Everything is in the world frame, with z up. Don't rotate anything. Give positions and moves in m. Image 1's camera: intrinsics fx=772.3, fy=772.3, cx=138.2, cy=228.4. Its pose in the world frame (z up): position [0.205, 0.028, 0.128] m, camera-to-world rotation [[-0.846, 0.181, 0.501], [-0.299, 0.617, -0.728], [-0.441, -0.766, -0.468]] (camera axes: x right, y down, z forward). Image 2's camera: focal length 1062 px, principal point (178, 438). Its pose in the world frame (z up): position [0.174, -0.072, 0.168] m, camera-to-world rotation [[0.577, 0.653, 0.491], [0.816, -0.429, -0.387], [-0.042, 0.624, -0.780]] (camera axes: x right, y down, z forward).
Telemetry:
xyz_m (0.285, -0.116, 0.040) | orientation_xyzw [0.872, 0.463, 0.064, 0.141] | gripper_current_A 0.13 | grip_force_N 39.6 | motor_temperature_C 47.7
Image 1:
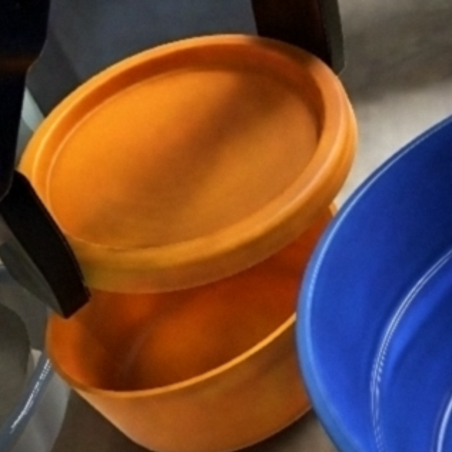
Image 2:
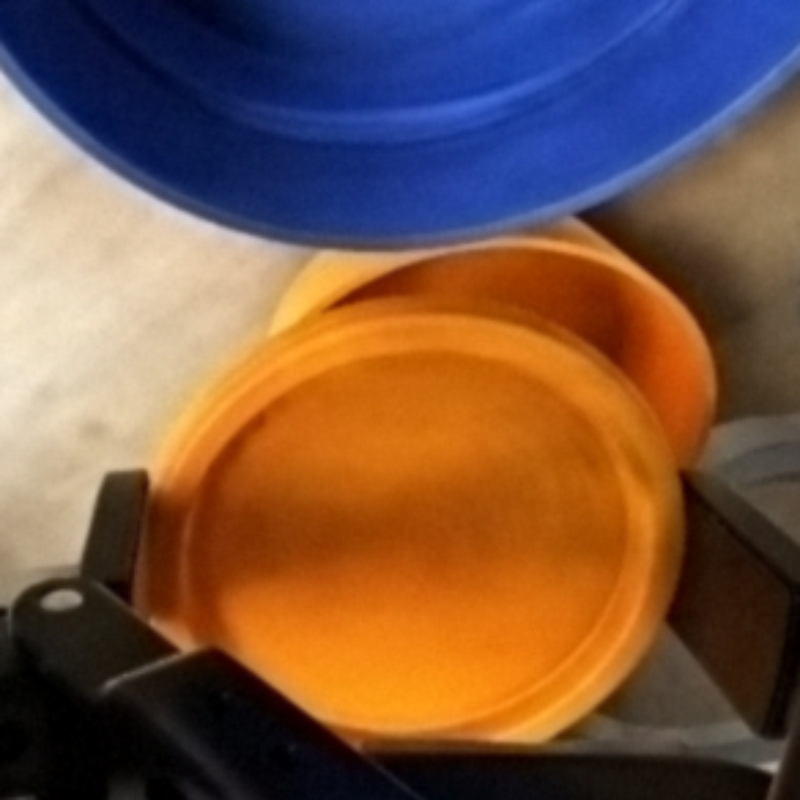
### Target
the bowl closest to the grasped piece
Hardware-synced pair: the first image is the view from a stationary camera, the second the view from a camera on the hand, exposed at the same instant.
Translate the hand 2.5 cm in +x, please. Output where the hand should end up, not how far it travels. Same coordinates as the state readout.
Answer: (0.310, -0.116, 0.040)
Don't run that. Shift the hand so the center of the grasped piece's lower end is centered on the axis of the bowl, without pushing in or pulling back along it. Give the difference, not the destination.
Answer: (0.006, 0.012, 0.000)
